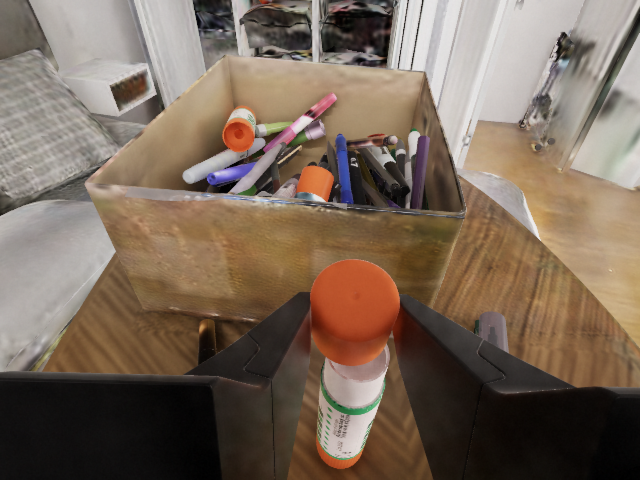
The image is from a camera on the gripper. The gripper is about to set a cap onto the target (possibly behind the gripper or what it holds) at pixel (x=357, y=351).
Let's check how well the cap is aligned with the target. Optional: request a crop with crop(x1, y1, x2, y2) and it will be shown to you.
crop(260, 210, 470, 420)
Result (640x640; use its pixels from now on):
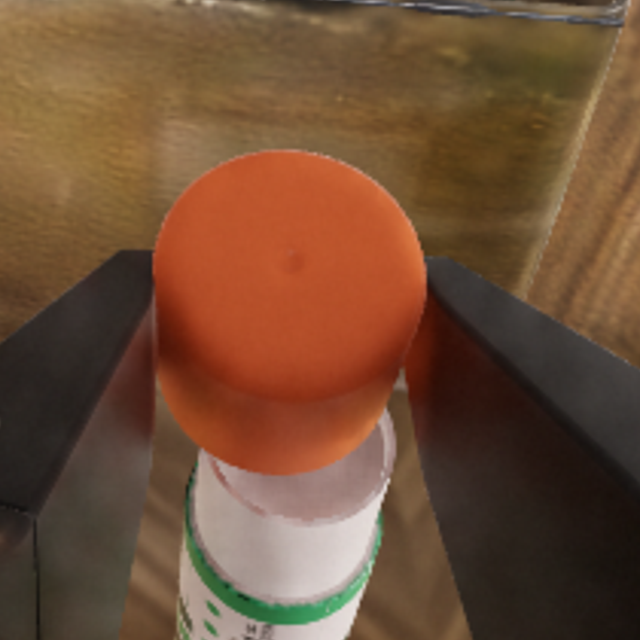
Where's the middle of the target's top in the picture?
[298, 432]
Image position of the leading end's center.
[273, 355]
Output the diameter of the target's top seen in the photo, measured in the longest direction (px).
198 px
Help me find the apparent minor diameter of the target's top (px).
173 px
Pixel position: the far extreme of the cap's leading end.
[294, 252]
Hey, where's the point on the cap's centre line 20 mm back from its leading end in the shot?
[287, 275]
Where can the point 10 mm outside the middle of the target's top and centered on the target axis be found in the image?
[307, 386]
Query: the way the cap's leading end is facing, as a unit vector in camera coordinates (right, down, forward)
[0.01, 0.58, 0.81]
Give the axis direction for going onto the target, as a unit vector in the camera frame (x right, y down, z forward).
[-0.03, 0.73, 0.68]
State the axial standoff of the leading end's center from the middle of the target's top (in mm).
14.6 mm
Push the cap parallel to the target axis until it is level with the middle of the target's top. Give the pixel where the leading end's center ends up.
[263, 424]
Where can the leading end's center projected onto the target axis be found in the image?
[312, 364]
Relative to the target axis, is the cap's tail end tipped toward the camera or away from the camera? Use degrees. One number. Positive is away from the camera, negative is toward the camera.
-12
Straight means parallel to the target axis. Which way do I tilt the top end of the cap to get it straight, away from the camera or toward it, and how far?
Away from the camera, 12 degrees
